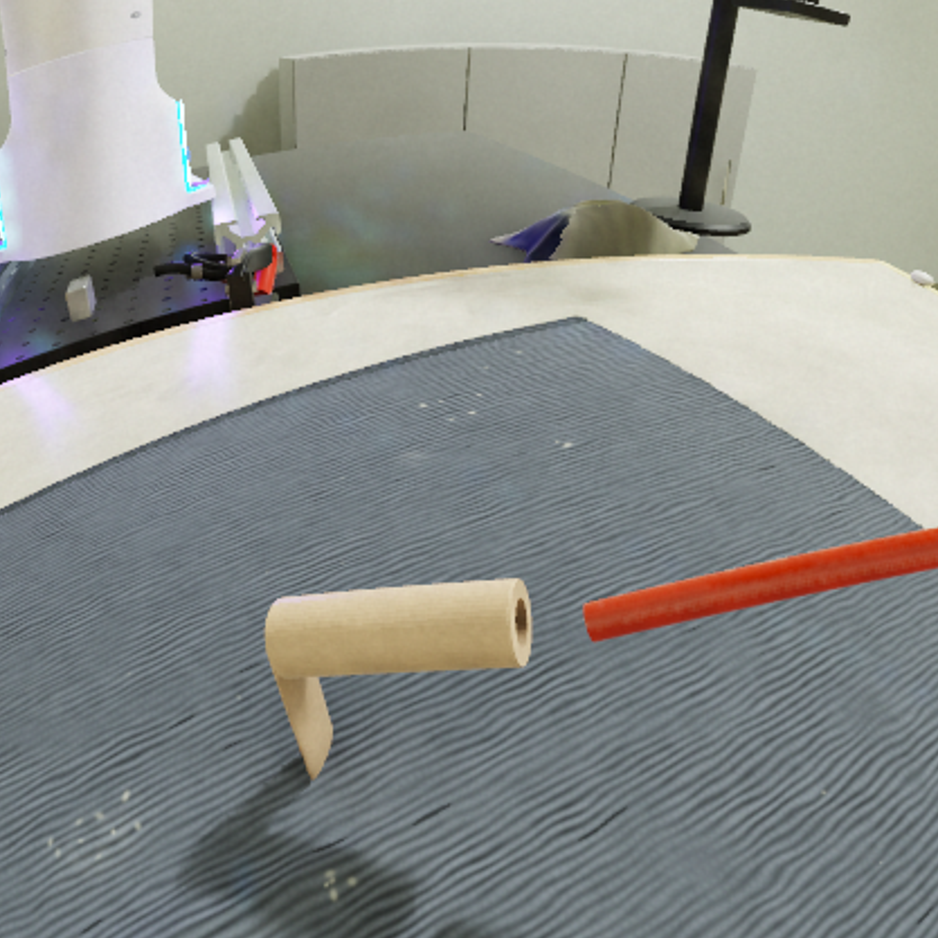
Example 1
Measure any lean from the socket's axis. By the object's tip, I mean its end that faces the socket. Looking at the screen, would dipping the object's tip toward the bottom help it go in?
No

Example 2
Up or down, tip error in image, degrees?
Down 11°

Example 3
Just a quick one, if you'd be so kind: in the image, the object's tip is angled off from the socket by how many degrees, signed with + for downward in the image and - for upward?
+11°

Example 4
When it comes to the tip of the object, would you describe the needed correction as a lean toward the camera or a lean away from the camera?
Toward
